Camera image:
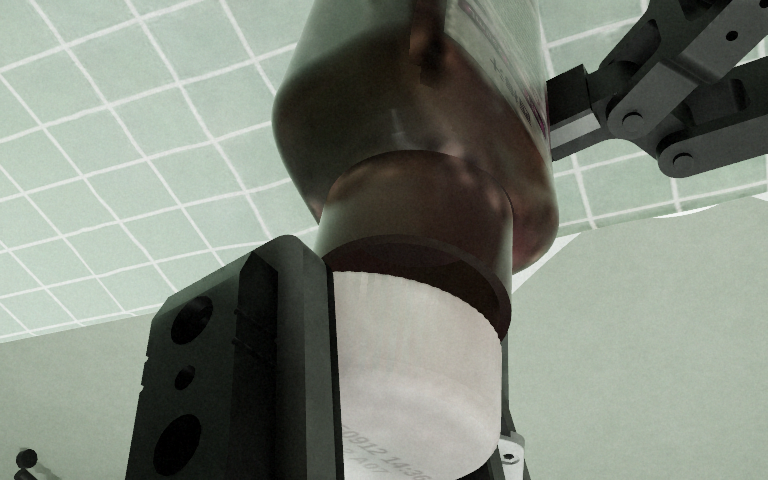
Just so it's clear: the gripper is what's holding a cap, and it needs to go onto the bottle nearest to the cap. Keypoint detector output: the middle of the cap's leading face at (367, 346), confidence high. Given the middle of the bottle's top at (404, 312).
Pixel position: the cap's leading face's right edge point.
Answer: (499, 360)

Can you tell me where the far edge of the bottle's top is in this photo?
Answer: (394, 375)

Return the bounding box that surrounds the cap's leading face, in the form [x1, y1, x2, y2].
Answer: [235, 269, 500, 403]

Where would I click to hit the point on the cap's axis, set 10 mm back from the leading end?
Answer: (360, 405)

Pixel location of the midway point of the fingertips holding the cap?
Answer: (352, 379)

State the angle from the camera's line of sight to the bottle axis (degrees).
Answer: 48.9

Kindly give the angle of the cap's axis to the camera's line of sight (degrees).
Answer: 61.1

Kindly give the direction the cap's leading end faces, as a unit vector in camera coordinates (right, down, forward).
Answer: [0.09, -0.79, 0.60]

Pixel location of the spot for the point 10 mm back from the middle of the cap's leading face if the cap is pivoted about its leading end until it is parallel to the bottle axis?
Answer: (358, 399)

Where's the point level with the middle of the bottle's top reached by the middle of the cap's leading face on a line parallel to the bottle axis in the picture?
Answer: (373, 310)

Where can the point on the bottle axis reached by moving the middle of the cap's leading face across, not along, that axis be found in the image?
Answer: (400, 348)

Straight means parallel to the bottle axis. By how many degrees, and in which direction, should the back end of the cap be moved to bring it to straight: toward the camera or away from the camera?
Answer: 9.3°, toward the camera

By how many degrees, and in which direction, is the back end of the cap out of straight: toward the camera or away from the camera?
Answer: 9.3°, away from the camera

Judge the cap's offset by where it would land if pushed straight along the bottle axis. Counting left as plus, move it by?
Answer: -5.1 mm

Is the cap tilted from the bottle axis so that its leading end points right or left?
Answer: Left

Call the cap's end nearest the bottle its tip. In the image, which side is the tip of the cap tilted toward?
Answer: Left
